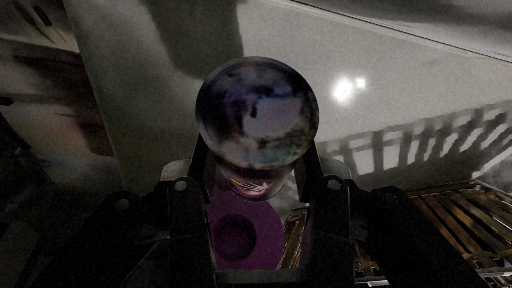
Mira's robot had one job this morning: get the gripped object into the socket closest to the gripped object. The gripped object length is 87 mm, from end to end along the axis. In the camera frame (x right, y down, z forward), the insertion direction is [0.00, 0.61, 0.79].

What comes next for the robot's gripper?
Swing the gripped object's back end 19° to the far side, pivoting on its leading end. Move the gripped object 21.9 mm left and 10.9 mm to the near side. Then push it straight in.
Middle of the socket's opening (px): (233, 235)
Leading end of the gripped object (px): (254, 169)
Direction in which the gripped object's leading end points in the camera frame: [-0.01, 0.33, 0.95]
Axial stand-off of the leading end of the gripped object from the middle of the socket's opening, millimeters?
Unclear at this size: about 74 to 100 mm. A closer look would help.
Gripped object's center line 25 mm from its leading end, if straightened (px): (254, 147)
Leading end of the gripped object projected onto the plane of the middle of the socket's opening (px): (255, 221)
